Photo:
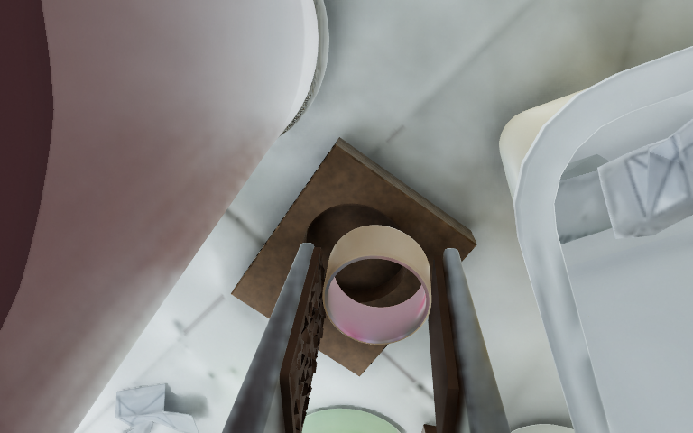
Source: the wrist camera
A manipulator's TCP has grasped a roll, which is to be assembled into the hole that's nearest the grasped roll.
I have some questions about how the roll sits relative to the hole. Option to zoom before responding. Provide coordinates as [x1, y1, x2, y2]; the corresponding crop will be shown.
[250, 70, 530, 350]
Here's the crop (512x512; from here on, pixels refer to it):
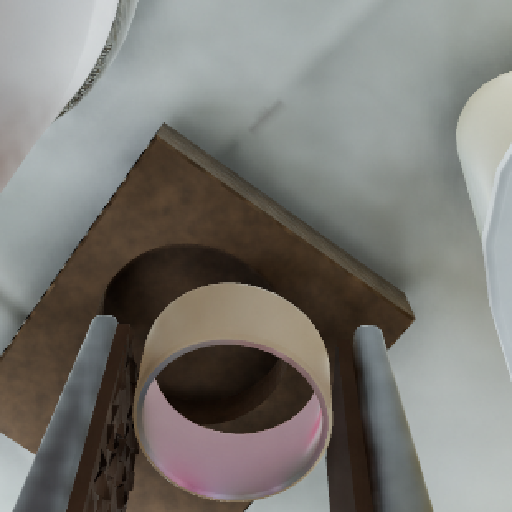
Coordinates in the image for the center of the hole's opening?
(192, 337)
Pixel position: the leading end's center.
(236, 364)
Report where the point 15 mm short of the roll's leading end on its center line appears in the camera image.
(233, 416)
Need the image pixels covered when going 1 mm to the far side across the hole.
4.9
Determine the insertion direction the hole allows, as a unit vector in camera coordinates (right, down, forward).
[0.09, -0.33, 0.94]
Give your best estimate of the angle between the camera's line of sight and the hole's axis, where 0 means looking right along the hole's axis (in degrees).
24°
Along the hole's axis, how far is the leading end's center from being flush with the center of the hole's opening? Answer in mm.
14.1 mm
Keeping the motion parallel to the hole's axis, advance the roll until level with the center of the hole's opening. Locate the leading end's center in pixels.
(238, 331)
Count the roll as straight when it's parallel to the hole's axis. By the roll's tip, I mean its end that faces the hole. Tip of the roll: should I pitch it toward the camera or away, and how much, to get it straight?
Away, 7°
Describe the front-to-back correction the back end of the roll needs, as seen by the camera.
Leaning toward the camera
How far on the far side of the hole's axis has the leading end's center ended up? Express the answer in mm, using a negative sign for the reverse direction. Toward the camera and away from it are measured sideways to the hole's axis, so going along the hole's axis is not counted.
-2.3
